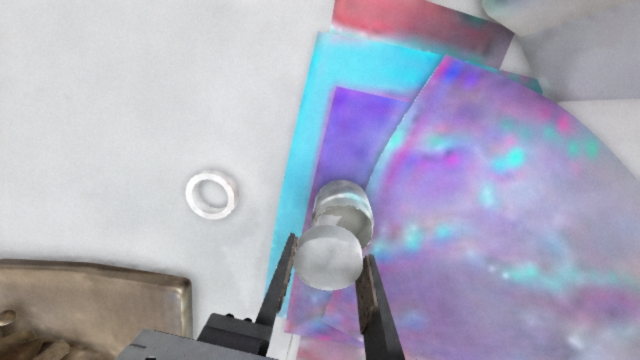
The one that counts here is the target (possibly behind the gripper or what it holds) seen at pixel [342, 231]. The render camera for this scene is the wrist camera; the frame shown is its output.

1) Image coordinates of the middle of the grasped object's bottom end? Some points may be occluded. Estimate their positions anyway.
(328, 251)

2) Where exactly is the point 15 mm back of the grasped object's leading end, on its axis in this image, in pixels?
(327, 265)

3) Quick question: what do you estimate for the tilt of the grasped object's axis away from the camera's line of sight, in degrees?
41.7°

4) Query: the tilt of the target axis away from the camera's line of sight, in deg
29.2°

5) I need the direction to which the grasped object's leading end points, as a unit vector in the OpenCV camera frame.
[0.07, -0.44, 0.90]

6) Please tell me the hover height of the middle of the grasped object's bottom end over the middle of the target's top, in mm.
6.1 mm

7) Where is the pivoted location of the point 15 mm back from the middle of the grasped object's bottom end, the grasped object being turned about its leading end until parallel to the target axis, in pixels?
(327, 263)

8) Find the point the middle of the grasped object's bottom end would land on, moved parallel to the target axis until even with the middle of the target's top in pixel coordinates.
(328, 246)

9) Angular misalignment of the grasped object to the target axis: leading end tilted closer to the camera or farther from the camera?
closer

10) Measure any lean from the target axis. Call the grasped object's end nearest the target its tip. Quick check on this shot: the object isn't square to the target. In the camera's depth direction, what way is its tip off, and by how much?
Toward the camera, 8.2°

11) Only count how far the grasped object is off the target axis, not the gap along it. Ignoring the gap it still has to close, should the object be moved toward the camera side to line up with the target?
Yes

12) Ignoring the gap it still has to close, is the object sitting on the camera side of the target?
No
